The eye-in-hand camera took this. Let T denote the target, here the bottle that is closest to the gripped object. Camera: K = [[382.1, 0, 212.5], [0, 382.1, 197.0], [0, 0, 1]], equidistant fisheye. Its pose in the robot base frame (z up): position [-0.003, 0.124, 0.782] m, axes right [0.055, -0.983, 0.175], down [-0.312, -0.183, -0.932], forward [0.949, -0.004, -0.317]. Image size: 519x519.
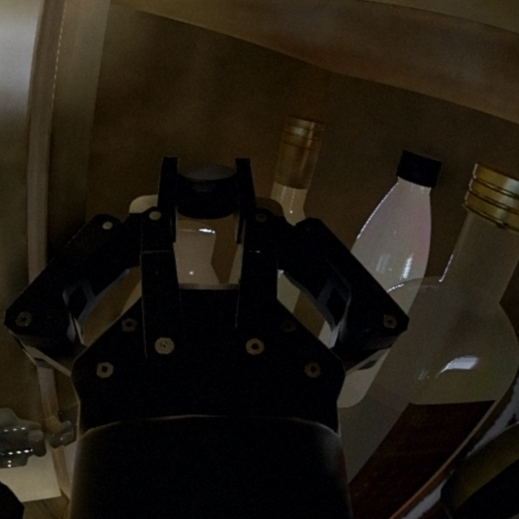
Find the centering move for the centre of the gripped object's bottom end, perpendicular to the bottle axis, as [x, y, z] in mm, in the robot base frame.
[-0.4, 4.7, 0.0]

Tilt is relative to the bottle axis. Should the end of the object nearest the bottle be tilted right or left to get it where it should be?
left

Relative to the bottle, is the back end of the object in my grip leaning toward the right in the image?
No

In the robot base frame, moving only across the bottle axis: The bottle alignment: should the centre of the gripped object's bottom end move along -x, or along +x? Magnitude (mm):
0.4 mm -x

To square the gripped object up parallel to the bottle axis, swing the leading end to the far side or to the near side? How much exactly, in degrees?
1.8° to the near side

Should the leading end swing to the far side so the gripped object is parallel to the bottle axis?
No

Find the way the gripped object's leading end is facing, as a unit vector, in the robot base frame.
[0.03, -0.14, -0.99]

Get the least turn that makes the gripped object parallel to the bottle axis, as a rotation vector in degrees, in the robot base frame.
[8, 2, 0]
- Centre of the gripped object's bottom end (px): (205, 207)
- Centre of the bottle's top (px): (191, 230)
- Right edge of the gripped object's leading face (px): (235, 209)
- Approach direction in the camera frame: [-0.18, 0.93, 0.32]
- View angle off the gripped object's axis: 68.2°
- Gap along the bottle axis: 13.1 mm
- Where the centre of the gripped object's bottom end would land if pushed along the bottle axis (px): (200, 231)
